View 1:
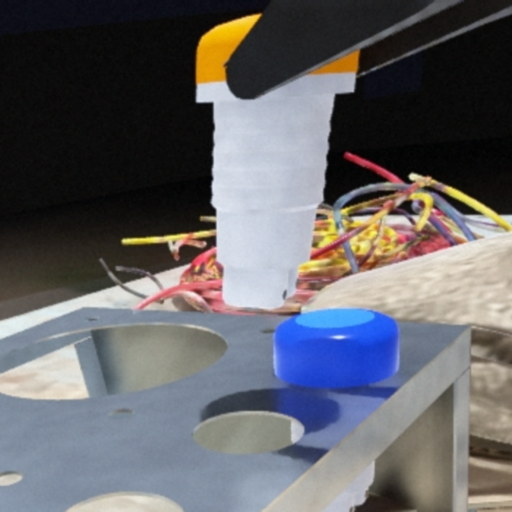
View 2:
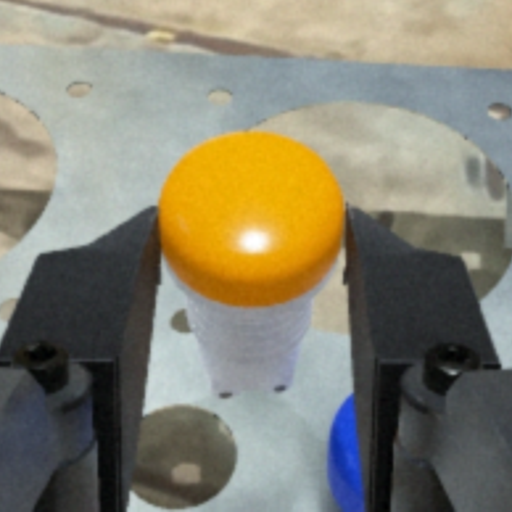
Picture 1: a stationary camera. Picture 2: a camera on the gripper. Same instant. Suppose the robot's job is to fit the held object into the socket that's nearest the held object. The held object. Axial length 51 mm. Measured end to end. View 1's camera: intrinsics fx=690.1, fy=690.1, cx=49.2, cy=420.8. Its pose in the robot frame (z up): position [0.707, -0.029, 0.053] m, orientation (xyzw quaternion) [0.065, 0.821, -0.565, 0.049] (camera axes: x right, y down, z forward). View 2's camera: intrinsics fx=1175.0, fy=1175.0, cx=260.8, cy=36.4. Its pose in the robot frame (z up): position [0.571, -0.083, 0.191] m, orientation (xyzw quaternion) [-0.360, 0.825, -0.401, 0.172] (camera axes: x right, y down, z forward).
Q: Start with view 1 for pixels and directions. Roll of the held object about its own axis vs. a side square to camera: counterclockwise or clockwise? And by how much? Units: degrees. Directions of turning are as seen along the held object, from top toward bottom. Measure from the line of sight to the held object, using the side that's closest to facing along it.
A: 15° clockwise

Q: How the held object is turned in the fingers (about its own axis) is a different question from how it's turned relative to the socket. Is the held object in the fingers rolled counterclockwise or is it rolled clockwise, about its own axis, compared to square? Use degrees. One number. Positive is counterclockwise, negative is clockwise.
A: +8

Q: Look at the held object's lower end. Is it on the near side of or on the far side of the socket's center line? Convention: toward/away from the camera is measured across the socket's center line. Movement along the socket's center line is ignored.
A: Far side

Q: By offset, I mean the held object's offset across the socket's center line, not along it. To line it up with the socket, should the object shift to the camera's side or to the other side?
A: the camera's side

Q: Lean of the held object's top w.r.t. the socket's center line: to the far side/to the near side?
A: Near side

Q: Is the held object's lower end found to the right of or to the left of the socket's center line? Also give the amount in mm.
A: 4 mm right

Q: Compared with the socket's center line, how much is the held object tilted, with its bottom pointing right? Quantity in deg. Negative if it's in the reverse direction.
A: -6
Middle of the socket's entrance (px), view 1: (246,431)
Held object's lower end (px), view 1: (259,302)
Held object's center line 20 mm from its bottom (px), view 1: (266,199)
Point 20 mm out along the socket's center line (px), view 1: (241,334)
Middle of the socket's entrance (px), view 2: (178,455)
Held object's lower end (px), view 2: (248,370)
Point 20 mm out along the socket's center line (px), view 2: (174,390)
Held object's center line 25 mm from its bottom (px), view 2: (249,288)
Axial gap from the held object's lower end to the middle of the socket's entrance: 23 mm
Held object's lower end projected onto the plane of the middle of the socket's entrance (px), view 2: (248,445)
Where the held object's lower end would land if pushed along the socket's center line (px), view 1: (264,407)

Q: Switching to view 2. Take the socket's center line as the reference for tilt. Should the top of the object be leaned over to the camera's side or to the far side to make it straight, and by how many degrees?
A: To the far side, 6 degrees.

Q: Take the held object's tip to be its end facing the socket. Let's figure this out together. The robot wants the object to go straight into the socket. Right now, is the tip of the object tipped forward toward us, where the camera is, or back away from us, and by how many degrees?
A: Back away from us, 6 degrees.
